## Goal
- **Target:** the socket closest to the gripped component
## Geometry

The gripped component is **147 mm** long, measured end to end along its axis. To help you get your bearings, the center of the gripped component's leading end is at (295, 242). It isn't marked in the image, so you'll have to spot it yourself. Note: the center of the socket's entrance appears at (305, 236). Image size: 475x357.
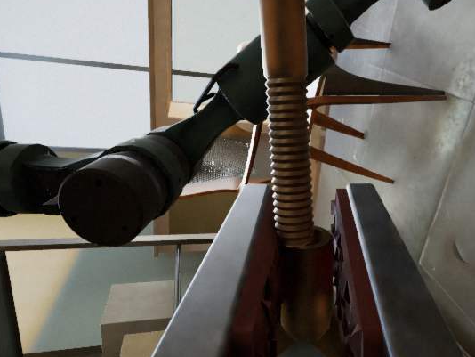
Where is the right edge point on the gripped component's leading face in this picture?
(315, 241)

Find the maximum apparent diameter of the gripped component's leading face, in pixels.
39

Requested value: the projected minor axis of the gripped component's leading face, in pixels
14

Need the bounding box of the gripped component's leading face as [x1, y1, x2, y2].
[275, 236, 314, 250]

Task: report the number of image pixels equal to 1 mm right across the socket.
5.7

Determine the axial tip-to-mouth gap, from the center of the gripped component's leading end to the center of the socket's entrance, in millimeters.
1

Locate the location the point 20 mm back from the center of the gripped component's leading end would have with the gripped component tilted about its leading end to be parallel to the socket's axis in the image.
(292, 118)

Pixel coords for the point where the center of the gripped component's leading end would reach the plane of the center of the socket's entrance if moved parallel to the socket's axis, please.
(295, 249)

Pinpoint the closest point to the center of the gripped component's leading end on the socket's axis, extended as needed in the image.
(305, 230)

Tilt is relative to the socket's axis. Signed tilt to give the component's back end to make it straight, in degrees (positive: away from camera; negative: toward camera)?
-8°

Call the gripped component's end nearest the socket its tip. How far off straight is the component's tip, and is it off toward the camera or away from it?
8°, toward the camera

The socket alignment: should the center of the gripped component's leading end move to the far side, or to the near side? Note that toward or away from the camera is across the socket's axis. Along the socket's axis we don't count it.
far side

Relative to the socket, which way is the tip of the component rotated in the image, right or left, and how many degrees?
Right, 2 degrees

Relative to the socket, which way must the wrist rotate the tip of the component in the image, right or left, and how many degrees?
Left, 2 degrees

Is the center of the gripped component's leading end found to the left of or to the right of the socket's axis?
left

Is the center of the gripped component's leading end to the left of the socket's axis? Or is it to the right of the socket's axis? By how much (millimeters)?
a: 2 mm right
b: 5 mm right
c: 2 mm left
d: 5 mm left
c
